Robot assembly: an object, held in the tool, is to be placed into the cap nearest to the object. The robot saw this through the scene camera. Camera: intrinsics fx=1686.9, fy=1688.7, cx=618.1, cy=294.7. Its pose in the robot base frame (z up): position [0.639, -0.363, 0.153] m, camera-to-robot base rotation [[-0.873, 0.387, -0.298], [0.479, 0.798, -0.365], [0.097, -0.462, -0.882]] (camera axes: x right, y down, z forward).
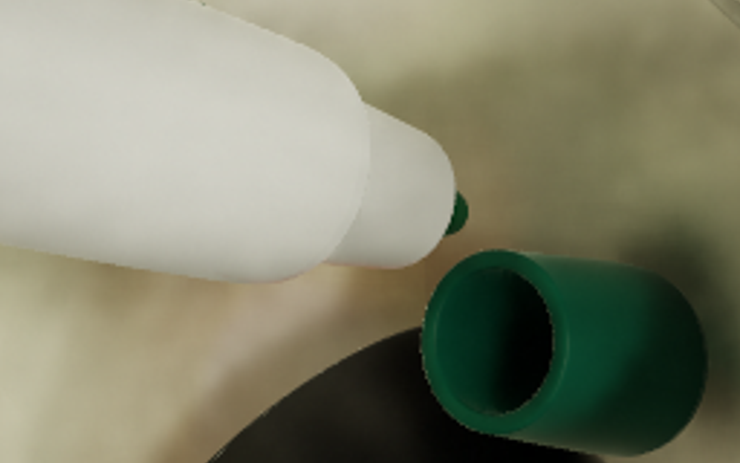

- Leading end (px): [454, 214]
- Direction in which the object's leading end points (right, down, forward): [0.51, 0.12, 0.85]
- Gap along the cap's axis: 10 mm
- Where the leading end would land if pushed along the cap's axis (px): [526, 233]
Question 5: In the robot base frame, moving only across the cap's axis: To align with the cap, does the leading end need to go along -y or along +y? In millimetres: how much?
6 mm +y
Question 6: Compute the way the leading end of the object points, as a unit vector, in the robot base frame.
[-0.65, 0.03, -0.76]
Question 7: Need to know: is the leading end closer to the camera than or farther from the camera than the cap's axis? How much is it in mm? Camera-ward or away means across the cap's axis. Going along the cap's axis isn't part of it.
1 mm closer
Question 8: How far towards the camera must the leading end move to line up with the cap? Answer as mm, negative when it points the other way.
-1
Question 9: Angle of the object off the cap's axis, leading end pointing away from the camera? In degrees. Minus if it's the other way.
3
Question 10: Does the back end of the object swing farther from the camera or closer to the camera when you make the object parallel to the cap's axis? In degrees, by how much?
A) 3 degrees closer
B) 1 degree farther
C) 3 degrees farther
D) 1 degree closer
C
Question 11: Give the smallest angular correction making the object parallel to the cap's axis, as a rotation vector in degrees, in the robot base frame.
[1, 2, -1]
